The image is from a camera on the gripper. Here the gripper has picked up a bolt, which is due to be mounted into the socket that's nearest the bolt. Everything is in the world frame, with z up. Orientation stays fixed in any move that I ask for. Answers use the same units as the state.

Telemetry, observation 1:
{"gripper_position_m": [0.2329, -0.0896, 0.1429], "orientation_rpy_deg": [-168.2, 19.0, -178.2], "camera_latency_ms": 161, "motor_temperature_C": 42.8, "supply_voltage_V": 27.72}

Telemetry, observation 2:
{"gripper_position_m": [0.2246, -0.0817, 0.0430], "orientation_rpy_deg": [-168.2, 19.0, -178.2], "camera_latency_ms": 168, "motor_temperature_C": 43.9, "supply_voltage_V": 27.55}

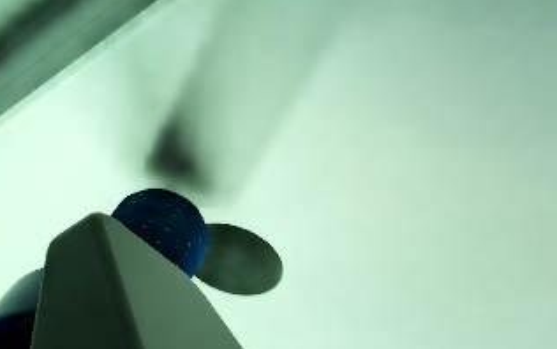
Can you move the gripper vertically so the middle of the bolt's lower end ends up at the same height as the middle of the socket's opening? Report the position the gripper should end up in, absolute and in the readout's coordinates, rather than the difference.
[0.2246, -0.0817, 0.0393]
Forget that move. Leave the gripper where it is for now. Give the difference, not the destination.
[0.0000, 0.0000, 0.0000]
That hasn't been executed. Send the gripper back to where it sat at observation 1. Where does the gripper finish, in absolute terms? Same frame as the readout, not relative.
[0.2329, -0.0896, 0.1429]
